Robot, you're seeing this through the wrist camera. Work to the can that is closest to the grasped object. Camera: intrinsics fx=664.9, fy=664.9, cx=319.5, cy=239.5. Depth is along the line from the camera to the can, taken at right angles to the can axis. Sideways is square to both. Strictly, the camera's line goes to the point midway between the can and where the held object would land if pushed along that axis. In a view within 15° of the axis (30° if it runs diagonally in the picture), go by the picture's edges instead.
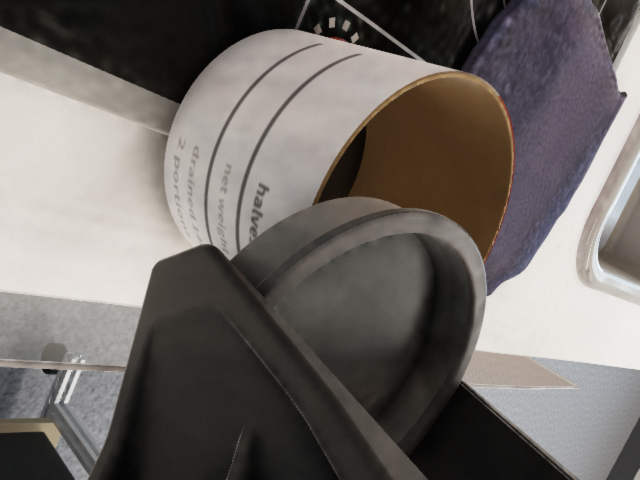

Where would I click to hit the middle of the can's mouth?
(417, 227)
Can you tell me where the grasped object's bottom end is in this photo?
(312, 347)
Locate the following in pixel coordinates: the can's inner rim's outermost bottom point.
(339, 355)
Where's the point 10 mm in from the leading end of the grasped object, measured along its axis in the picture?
(346, 378)
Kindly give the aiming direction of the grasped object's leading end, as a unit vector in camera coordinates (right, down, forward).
[-0.60, -0.43, 0.67]
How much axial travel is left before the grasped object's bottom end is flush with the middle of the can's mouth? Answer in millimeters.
4.3 mm
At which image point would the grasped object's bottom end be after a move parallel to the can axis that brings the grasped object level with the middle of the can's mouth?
(298, 336)
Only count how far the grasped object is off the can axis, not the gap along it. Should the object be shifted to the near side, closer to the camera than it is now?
No
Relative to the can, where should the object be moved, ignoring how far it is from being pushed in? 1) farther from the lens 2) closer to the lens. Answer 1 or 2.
1
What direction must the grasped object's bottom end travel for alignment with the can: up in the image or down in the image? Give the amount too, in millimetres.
Up, 30.8 mm
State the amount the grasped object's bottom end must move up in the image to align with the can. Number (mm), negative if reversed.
+30.8
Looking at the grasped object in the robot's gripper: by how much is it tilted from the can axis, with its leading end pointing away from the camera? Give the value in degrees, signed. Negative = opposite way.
+1
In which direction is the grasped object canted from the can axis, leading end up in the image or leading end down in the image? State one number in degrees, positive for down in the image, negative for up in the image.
-4
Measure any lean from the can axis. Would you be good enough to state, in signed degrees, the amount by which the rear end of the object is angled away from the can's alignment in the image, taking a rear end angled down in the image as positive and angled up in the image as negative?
+4°
